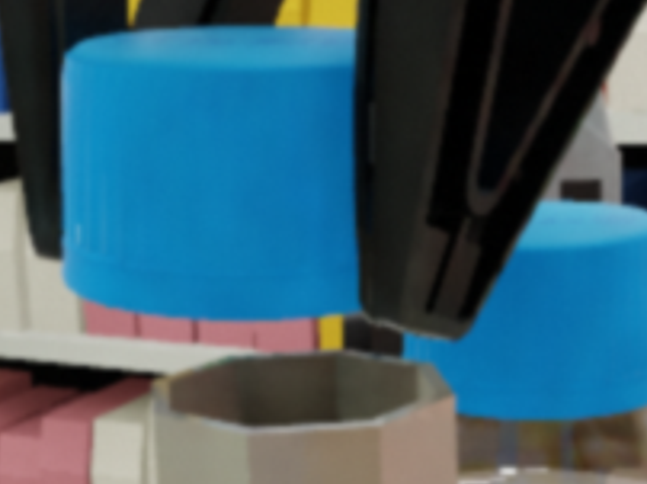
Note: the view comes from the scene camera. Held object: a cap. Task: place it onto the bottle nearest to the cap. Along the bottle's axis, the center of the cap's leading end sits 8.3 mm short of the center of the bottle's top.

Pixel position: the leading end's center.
(245, 271)
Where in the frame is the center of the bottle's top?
(298, 387)
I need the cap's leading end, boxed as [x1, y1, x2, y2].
[61, 232, 430, 321]
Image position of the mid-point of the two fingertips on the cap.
(247, 271)
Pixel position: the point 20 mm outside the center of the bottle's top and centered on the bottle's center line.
(287, 143)
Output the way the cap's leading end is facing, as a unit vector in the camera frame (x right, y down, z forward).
[0.02, 0.96, 0.27]
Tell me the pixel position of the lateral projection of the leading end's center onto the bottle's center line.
(293, 288)
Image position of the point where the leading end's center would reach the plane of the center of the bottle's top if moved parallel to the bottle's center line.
(249, 365)
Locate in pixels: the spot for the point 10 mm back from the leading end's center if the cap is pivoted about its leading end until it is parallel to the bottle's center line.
(239, 155)
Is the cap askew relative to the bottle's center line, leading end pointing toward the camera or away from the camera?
away
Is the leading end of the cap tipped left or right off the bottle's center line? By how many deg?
3 deg left
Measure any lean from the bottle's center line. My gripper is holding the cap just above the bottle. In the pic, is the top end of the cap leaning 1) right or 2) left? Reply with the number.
1
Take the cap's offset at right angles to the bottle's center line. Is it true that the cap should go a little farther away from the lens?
No
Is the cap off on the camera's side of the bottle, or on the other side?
the other side
